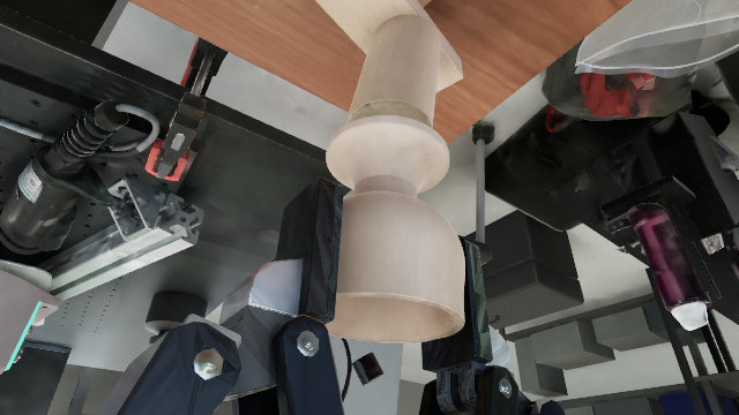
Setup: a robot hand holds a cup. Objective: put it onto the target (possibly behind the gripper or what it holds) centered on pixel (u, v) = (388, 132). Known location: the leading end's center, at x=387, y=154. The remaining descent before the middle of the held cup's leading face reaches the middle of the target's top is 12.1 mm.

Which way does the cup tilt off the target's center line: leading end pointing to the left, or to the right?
Right
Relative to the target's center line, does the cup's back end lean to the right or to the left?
Left
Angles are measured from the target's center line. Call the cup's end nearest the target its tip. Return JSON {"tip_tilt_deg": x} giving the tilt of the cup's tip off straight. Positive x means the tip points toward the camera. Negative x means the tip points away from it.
{"tip_tilt_deg": 3.1}
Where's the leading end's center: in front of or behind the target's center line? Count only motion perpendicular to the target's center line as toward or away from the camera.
In front
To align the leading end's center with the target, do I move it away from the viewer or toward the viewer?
Away
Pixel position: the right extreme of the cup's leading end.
x=448, y=156
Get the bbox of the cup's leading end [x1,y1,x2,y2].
[327, 112, 448, 187]
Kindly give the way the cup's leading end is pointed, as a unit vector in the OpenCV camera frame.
[0.06, -0.86, 0.50]
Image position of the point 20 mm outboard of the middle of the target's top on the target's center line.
x=387, y=177
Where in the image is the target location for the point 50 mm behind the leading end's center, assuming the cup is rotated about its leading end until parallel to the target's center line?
x=386, y=293
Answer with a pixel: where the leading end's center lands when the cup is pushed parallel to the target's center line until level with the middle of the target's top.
x=387, y=128
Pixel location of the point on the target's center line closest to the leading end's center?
x=388, y=159
